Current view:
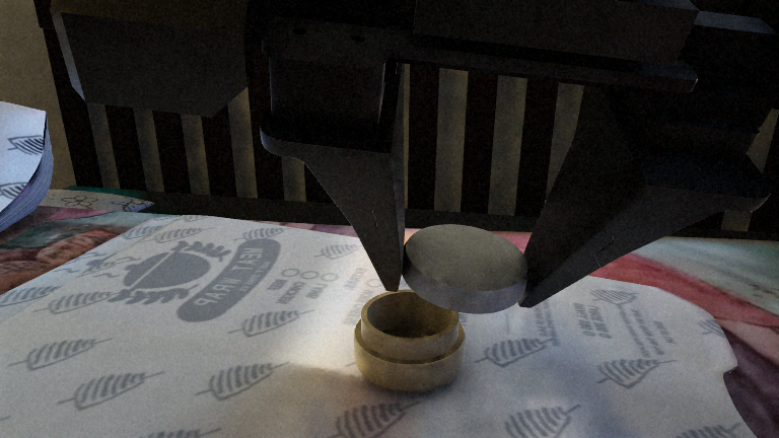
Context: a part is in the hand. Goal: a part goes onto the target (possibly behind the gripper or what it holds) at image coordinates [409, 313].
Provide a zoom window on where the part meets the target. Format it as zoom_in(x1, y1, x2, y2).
zoom_in(340, 128, 650, 438)
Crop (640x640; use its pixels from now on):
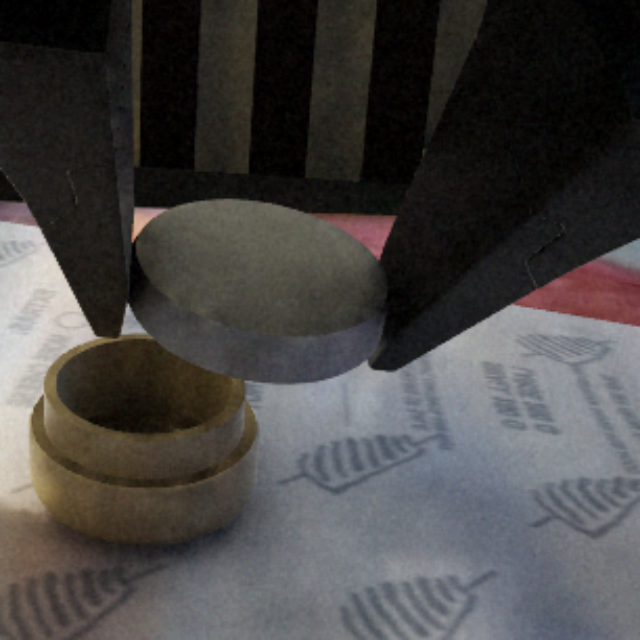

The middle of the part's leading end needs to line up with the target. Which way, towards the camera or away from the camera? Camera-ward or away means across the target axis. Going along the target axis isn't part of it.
Away

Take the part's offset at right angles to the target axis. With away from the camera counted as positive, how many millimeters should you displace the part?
7 mm

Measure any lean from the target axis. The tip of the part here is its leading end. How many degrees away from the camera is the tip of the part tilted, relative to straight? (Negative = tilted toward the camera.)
6°

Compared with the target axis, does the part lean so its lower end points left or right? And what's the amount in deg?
Left, 6 degrees

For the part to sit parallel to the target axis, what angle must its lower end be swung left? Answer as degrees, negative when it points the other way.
-6
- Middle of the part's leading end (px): [252, 305]
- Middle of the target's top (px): [144, 383]
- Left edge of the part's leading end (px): [125, 287]
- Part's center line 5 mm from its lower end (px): [257, 278]
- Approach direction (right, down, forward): [0.00, 0.93, 0.38]
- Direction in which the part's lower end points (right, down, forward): [-0.11, 0.87, 0.47]

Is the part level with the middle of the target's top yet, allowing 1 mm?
No
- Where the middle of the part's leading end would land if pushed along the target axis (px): [246, 410]
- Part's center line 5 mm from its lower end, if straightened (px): [254, 276]
